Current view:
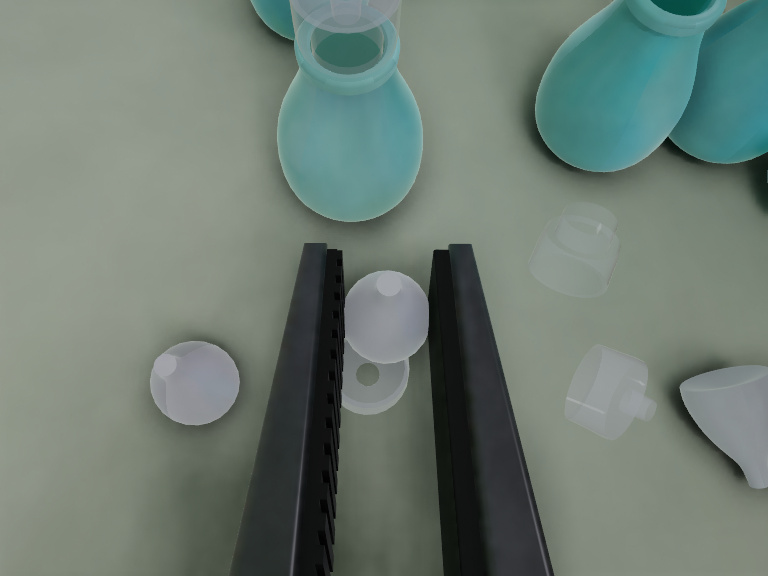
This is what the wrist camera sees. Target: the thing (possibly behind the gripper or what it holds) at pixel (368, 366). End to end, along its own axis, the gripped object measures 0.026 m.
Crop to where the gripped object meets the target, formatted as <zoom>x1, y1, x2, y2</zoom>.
<zoom>180, 180, 450, 450</zoom>
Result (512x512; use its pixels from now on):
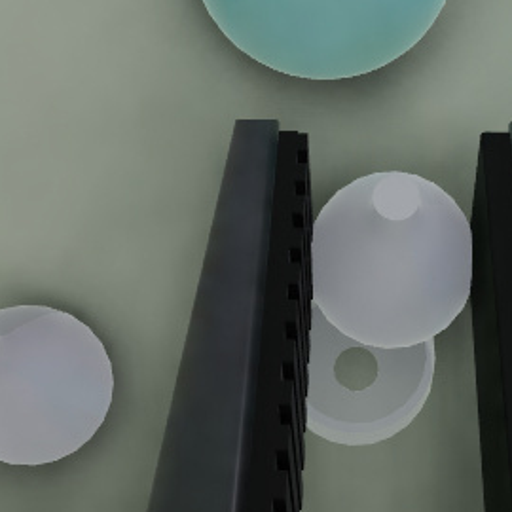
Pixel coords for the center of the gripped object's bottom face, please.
(390, 267)
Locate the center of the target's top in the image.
(357, 353)
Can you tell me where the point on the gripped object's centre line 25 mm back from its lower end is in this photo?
(396, 200)
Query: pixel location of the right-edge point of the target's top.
(435, 353)
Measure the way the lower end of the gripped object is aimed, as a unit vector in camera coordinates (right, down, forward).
[-0.02, 0.32, 0.95]
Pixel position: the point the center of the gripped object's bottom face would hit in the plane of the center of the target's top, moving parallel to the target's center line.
(388, 282)
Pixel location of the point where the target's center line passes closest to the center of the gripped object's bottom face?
(357, 342)
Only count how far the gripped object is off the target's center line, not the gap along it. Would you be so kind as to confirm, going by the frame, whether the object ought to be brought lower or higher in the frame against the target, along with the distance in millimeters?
Lower, 9 mm
